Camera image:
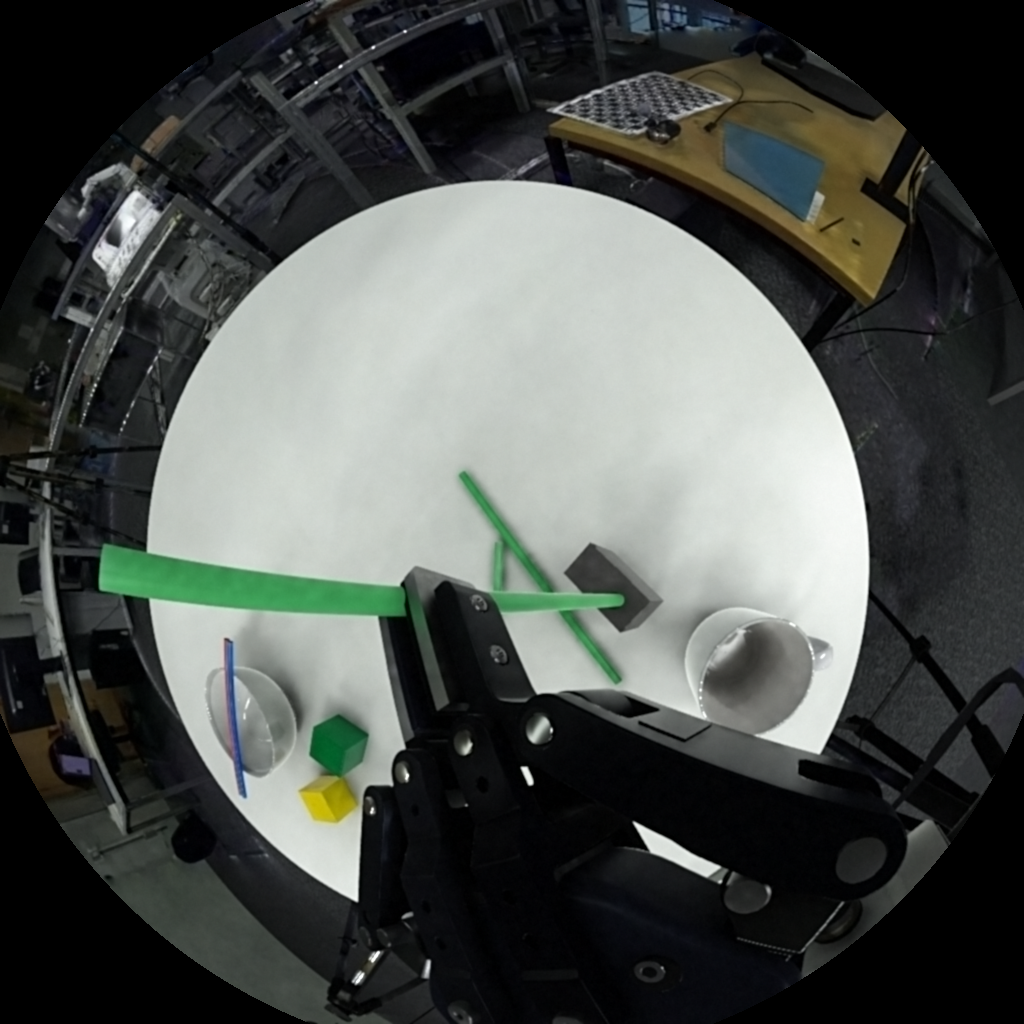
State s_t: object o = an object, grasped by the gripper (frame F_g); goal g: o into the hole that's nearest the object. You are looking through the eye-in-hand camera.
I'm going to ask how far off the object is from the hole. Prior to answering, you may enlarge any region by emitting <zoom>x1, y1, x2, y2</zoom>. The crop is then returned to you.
<zoom>570, 550, 670, 650</zoom>
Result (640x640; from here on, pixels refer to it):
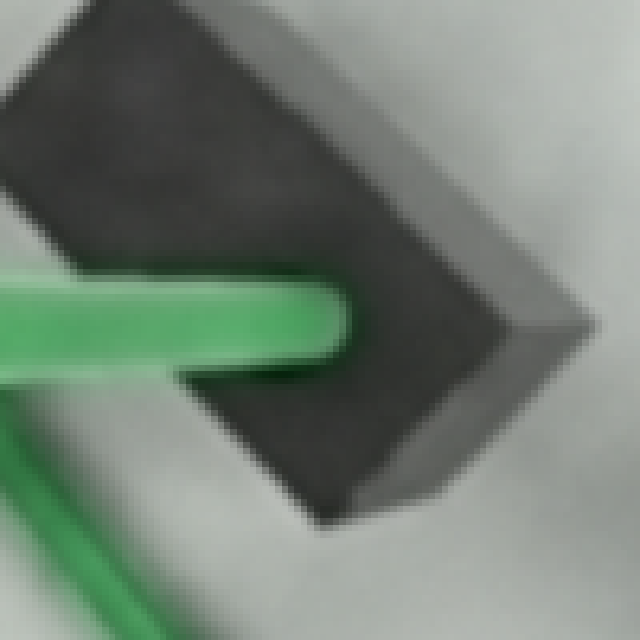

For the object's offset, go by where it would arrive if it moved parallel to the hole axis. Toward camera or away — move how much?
4 mm away from the camera.

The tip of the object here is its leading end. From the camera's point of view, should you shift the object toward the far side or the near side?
The far side

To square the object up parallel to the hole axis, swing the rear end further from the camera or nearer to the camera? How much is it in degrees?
1 deg nearer

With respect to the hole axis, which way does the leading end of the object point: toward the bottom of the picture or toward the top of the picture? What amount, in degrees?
1 deg up
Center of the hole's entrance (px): x=283, y=325
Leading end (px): x=310, y=321
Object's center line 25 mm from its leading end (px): x=230, y=325
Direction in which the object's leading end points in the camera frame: [0.55, 0.20, 0.81]
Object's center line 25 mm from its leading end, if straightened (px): x=235, y=321
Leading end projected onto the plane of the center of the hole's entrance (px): x=320, y=321
